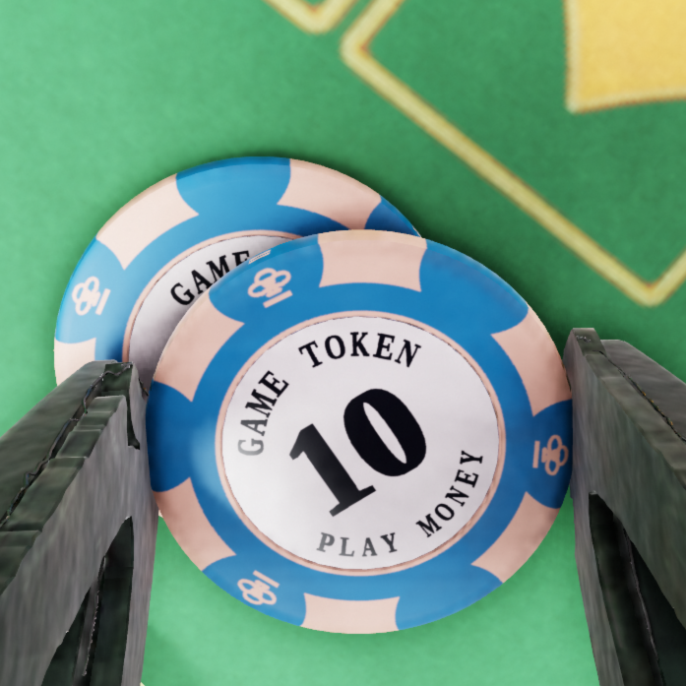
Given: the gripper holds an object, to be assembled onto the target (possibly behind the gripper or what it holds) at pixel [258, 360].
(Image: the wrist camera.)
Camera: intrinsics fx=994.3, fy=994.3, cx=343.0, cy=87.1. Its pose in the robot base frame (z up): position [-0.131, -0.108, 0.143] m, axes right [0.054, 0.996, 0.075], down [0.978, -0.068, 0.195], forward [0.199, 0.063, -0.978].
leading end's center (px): (359, 427)
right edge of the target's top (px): (459, 340)
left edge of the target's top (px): (52, 380)
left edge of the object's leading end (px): (149, 441)
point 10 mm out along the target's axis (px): (257, 412)
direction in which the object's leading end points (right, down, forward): [-0.01, -0.19, 0.98]
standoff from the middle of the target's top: 5.6 mm
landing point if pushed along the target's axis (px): (354, 398)
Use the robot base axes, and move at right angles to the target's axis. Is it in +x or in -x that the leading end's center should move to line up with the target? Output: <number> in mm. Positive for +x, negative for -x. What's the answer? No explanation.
-4.9
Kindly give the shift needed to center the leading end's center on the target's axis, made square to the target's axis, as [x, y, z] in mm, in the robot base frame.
[-4.9, -9.2, 0.0]
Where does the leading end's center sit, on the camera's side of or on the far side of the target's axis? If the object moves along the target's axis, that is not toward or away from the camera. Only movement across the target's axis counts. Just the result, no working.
far side
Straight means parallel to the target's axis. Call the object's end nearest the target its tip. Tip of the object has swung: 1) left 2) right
2
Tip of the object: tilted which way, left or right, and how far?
4° to the right
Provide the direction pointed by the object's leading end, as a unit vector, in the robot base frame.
[0.01, 0.07, -1.00]
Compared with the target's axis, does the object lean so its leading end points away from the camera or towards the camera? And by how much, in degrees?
0°
